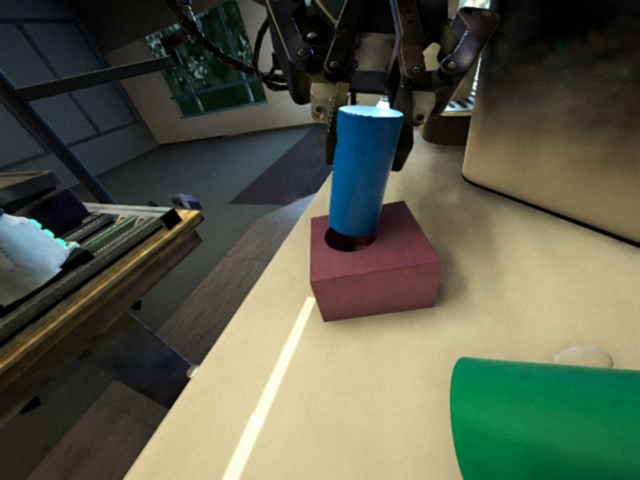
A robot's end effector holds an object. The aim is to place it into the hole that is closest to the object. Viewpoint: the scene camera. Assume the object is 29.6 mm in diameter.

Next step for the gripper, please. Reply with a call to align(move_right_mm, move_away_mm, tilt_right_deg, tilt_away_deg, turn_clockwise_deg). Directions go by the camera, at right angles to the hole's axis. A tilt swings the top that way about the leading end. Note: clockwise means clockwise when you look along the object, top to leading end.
align(-1.9, -2.4, -15, -1, 0)
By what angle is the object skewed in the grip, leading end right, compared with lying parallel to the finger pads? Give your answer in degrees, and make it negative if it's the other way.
+0.9
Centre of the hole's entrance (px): (350,233)
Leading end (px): (352,222)
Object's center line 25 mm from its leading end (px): (358,184)
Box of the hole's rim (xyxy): [324, 217, 378, 251]
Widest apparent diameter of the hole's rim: 54 px
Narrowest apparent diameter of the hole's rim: 33 px
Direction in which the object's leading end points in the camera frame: [-0.06, 0.79, 0.61]
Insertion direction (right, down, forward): [0.21, 0.76, 0.61]
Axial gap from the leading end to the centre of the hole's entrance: 6 mm
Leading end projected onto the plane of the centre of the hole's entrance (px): (353,230)
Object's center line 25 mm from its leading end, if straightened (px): (346,185)
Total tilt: 15.1°
